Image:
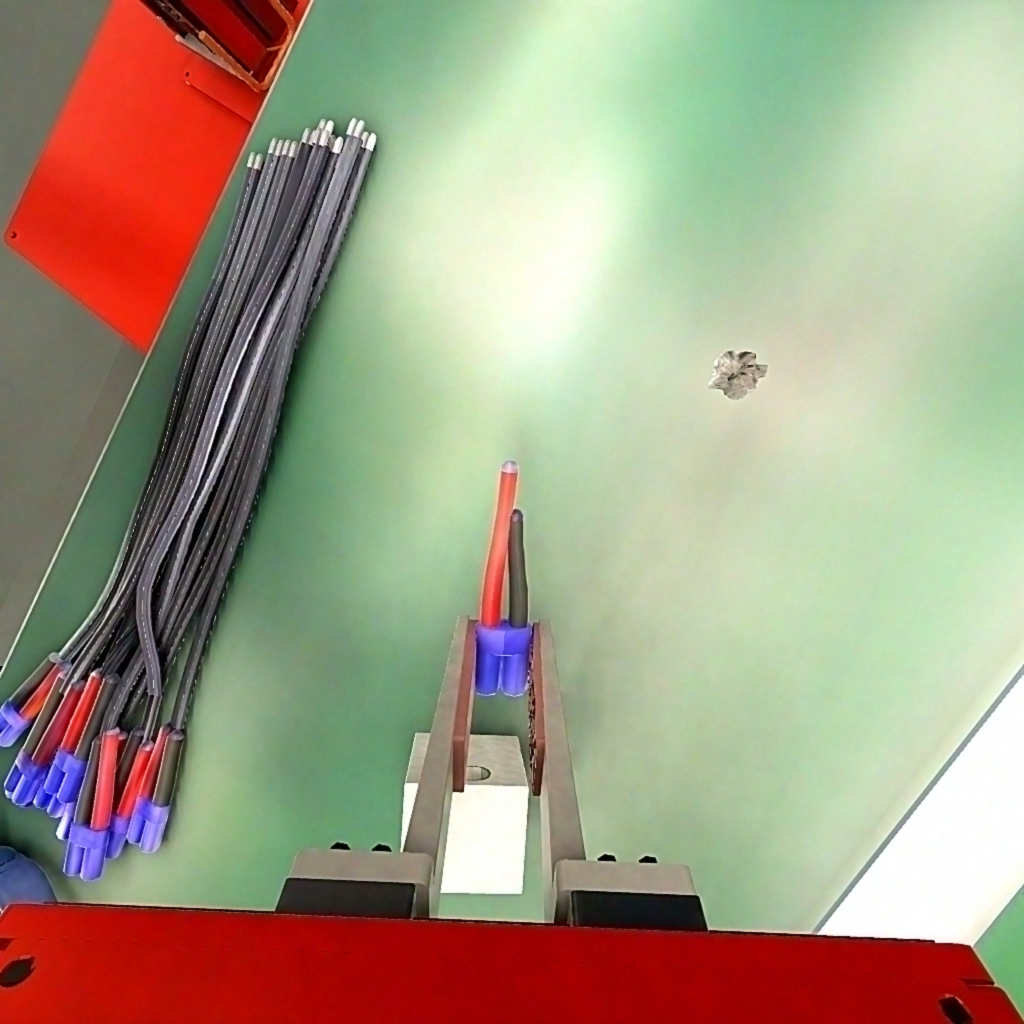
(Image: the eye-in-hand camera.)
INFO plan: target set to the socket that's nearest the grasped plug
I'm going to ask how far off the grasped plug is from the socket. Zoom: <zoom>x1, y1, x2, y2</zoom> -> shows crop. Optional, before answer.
<zoom>260, 430, 730, 900</zoom>
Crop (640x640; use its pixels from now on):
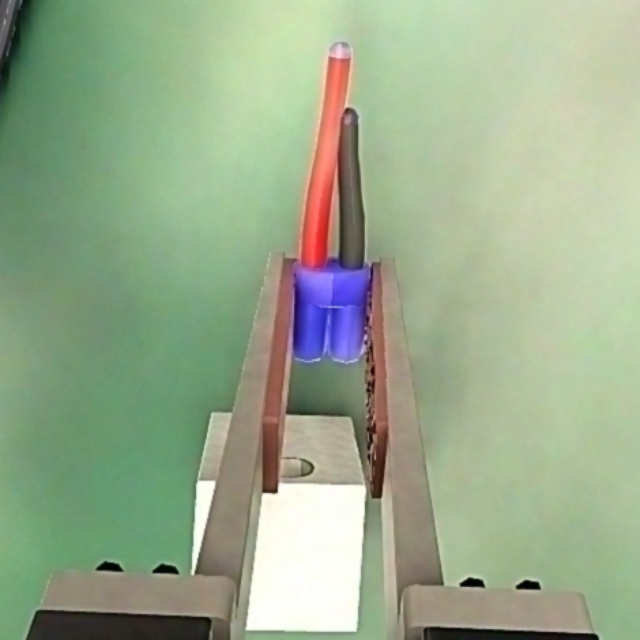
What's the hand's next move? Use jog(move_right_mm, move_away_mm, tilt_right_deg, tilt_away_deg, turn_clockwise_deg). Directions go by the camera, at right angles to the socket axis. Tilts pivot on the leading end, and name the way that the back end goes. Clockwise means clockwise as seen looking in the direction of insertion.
jog(-11.6, 12.6, 0, 16, 0)
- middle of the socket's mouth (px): (273, 466)
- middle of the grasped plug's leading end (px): (326, 353)
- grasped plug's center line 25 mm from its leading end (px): (332, 261)
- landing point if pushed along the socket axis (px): (317, 492)
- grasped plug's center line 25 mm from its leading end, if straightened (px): (332, 252)
